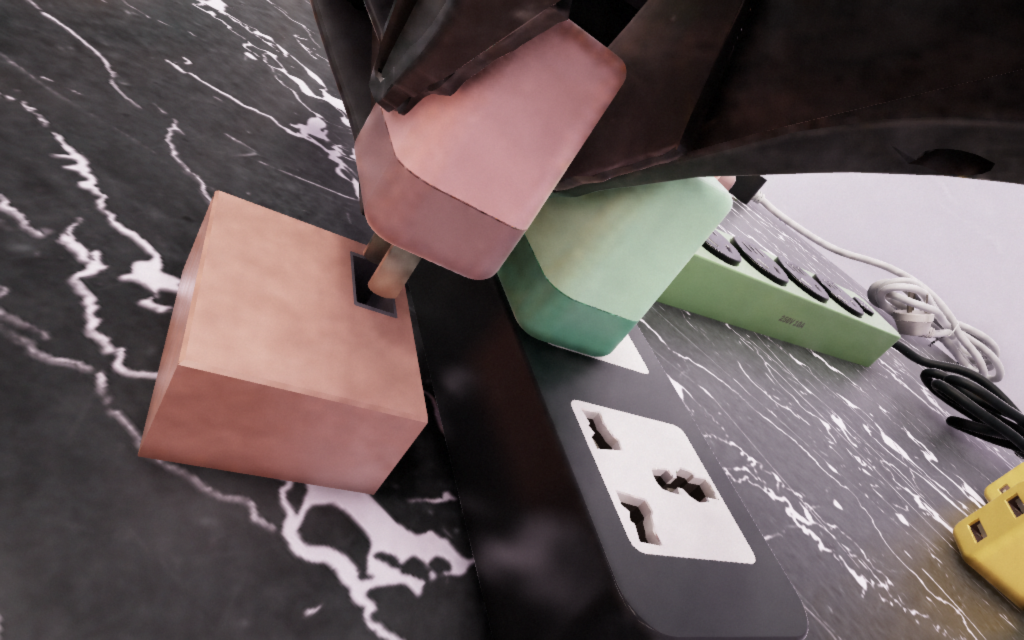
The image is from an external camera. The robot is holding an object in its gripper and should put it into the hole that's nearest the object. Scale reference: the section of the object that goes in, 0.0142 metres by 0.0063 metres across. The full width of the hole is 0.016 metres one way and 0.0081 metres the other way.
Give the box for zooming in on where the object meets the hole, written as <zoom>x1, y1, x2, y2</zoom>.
<zoom>270, 80, 570, 380</zoom>
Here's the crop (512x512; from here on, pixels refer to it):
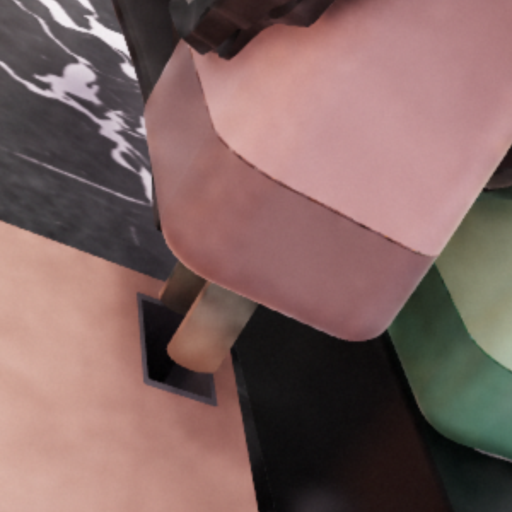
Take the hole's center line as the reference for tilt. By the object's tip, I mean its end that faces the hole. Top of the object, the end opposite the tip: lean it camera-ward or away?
Camera-ward
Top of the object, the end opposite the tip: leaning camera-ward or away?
Away
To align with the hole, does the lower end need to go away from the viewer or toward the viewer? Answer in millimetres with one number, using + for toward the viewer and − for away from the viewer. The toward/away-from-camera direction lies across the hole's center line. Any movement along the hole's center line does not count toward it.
0
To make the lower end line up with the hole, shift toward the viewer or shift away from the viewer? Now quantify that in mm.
0 mm
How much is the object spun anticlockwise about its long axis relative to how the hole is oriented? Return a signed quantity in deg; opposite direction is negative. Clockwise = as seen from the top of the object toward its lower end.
-2
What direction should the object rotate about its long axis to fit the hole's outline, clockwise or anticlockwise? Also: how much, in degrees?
Anticlockwise, 2°
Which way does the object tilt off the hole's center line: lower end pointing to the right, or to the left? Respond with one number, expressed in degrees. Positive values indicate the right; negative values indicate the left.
-1
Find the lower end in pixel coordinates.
(182, 337)
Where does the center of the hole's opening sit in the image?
(175, 347)
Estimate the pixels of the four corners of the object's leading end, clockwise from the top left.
(154, 298), (199, 317), (211, 379), (163, 360)
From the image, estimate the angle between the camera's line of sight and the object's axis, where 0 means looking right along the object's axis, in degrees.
65°
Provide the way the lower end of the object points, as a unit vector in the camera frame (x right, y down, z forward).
[-0.55, 0.75, 0.37]
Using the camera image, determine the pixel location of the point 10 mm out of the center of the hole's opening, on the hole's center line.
(213, 285)
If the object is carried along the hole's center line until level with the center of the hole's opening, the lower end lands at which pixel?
(176, 347)
